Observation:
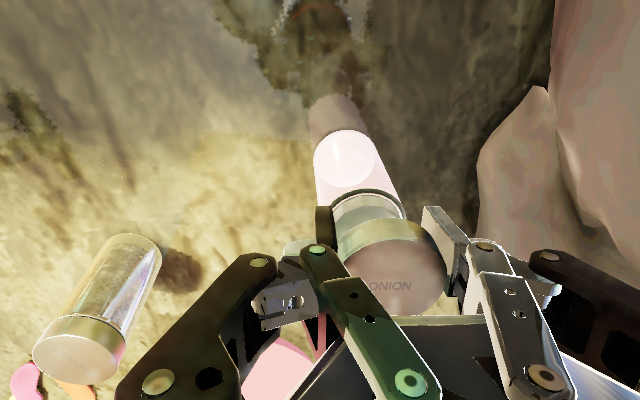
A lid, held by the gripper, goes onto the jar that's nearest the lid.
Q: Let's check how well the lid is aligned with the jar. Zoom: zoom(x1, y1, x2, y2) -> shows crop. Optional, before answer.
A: zoom(270, 130, 500, 360)
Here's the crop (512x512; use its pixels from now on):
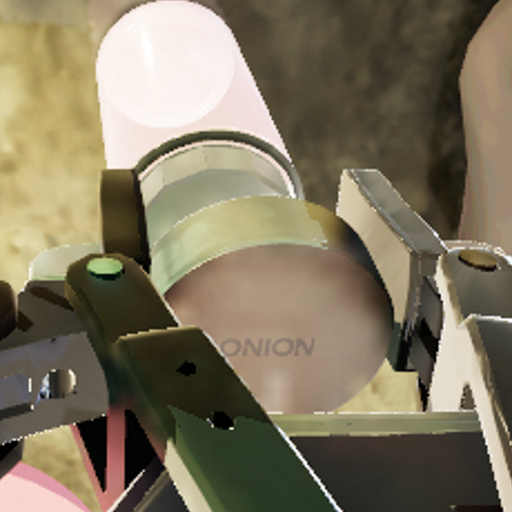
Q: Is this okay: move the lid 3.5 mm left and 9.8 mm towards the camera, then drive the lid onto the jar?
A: Not yet. That move goes the wrong way. Move the lid 3.5 mm left and 9.8 mm away from the camera. Then push it straight on.
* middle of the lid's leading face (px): (251, 295)
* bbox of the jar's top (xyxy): [129, 168, 301, 307]
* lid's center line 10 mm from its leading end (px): (262, 334)
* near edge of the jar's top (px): (195, 171)
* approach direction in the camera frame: [-0.07, -0.52, 0.85]
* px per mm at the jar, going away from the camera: 3.7
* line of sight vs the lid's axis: 42°
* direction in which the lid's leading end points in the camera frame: [-0.05, -0.51, 0.86]
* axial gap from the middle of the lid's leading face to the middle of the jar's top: 30.0 mm
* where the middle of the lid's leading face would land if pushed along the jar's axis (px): (222, 201)
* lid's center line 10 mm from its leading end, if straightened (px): (264, 334)
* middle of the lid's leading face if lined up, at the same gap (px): (244, 339)
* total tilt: 1°
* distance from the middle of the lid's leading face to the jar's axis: 10.4 mm
